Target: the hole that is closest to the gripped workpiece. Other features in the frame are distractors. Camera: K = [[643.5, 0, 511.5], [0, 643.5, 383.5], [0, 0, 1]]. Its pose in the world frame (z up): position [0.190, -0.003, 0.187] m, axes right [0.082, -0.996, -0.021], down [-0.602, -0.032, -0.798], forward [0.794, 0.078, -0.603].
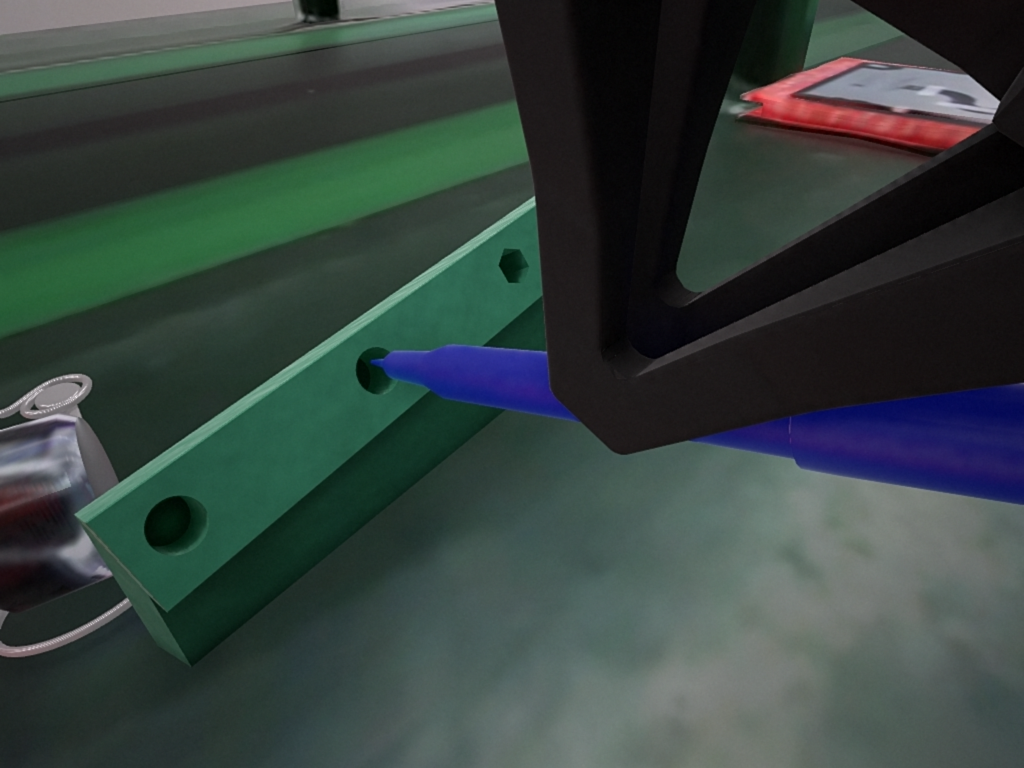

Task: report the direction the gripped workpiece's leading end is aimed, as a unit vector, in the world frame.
[0.56, 0.76, -0.33]
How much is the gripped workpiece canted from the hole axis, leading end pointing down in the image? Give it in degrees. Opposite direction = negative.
-12
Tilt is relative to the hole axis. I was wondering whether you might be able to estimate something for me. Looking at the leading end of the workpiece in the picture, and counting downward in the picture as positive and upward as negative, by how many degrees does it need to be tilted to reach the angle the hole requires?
+12°
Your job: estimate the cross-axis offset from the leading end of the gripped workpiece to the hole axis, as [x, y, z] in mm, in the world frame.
[0.7, -2.4, -2.4]
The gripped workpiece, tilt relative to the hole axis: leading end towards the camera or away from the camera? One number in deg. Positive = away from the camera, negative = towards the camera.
-4
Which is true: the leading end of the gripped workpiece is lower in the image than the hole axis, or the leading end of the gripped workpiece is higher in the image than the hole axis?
Higher
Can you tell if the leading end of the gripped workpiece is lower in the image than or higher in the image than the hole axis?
Higher
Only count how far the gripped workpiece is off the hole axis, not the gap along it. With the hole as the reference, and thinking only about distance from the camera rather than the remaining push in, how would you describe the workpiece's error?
Closer to the camera than the target
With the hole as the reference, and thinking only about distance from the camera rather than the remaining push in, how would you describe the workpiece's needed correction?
Further from the camera
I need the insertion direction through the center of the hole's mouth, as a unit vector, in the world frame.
[0.52, 0.68, -0.53]
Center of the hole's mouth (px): (378, 370)
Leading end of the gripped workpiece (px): (372, 361)
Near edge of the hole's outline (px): (356, 376)
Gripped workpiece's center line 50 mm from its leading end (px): (540, 382)
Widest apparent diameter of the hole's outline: 48 px
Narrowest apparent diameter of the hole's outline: 43 px
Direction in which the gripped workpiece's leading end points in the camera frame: [-0.71, -0.09, 0.70]
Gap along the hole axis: 4 mm
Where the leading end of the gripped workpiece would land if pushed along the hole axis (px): (365, 363)
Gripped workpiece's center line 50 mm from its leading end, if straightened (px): (515, 325)
